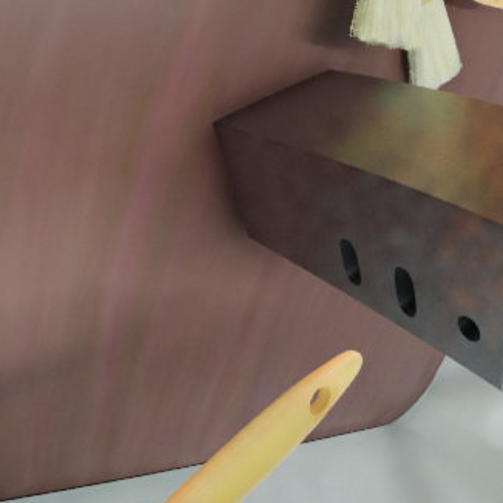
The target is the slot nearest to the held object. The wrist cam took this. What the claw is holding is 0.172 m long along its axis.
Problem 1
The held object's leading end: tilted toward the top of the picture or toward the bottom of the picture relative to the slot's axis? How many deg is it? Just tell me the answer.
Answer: Up, 7 degrees

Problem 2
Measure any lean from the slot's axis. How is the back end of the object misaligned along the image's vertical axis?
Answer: Tilted down

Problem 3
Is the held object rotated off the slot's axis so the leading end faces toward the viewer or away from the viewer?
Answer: Away

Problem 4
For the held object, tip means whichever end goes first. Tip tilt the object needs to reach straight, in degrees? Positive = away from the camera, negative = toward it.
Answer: -4°
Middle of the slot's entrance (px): (405, 292)
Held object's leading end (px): (358, 354)
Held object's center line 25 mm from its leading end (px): (293, 417)
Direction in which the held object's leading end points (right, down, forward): [0.71, -0.63, 0.30]
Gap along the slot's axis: 23 mm
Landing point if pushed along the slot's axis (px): (418, 310)
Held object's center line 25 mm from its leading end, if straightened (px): (284, 409)
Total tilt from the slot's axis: 8 degrees
